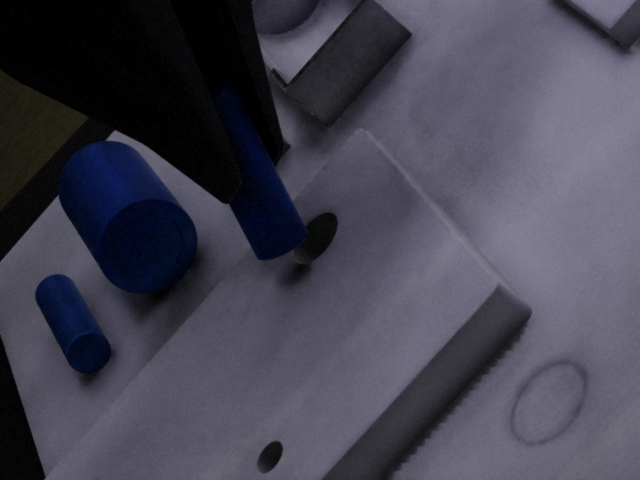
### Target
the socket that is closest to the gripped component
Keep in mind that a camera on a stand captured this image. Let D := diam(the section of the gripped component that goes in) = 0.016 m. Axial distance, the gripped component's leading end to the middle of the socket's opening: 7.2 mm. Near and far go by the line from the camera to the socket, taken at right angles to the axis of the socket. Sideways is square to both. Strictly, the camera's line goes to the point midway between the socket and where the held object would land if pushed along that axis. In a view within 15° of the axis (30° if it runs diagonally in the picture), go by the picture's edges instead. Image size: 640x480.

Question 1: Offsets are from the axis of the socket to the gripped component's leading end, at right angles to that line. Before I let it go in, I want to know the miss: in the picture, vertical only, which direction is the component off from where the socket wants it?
Down
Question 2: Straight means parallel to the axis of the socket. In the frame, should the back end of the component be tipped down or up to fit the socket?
down
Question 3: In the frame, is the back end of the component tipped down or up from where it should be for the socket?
up
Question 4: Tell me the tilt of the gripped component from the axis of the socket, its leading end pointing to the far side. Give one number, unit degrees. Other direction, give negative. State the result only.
-11.8
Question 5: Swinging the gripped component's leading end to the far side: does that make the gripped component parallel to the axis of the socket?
yes
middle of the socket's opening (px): (315, 237)
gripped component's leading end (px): (283, 246)
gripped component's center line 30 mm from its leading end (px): (235, 153)
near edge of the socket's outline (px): (327, 246)
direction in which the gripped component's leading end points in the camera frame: [0.44, 0.85, 0.28]
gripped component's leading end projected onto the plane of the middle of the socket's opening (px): (301, 260)
